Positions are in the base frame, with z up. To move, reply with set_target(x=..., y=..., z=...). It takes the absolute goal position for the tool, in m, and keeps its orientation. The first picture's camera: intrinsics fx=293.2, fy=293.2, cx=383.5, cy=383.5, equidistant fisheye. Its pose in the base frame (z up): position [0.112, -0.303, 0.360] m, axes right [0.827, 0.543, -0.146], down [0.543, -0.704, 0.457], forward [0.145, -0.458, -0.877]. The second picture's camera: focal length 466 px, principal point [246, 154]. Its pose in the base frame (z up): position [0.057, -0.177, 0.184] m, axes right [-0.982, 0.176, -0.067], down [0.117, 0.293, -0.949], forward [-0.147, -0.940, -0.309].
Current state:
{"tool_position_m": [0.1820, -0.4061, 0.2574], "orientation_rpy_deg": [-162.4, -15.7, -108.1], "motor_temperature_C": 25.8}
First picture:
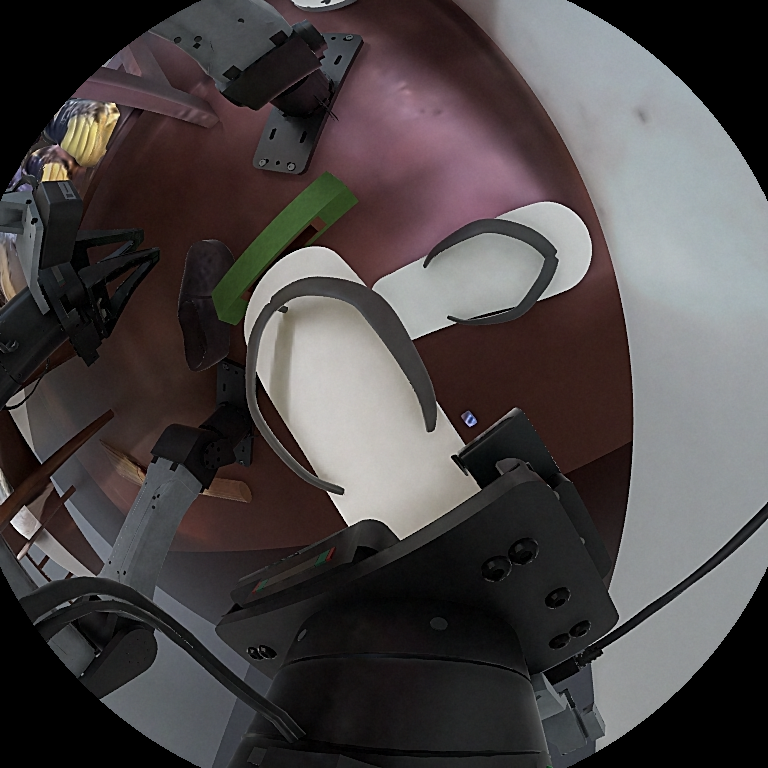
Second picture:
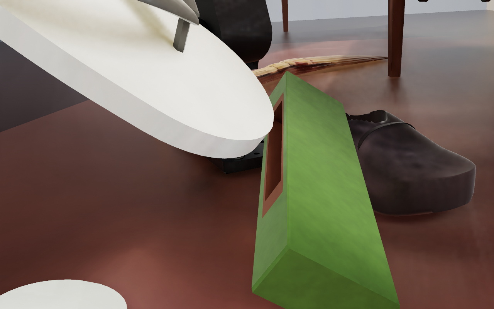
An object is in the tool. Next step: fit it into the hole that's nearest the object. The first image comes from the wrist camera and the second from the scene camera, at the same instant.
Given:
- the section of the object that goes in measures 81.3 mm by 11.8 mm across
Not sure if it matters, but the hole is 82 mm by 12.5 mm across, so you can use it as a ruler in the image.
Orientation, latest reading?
[-162.4, -15.7, -108.1]
